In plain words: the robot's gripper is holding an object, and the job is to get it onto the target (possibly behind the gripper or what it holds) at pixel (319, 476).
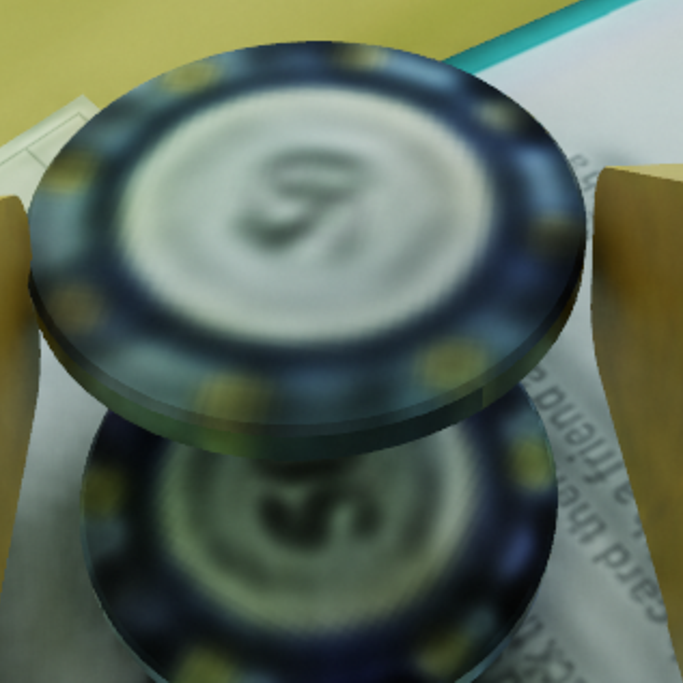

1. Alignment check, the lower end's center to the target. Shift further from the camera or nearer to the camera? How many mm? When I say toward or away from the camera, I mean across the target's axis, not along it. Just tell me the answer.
nearer, 4.1 mm
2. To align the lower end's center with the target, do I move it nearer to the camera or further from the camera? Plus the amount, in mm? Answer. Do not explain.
nearer, 4.1 mm
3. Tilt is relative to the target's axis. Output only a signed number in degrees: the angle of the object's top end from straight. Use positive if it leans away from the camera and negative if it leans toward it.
6.5
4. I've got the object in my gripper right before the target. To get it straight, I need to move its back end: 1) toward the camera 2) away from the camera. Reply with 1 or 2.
1
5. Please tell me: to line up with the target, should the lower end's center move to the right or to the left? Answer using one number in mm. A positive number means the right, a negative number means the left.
-0.6
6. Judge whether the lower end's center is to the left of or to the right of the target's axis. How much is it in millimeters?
right, 0.6 mm
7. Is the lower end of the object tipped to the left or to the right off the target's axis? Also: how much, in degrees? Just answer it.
left, 0.9°
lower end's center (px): (308, 236)
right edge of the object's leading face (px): (578, 216)
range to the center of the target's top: 12.4 cm
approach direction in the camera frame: [0.01, 0.72, 0.70]
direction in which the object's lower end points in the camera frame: [0.01, 0.79, 0.61]
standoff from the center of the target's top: 26.5 mm
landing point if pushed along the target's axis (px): (322, 432)
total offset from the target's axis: 4.2 mm
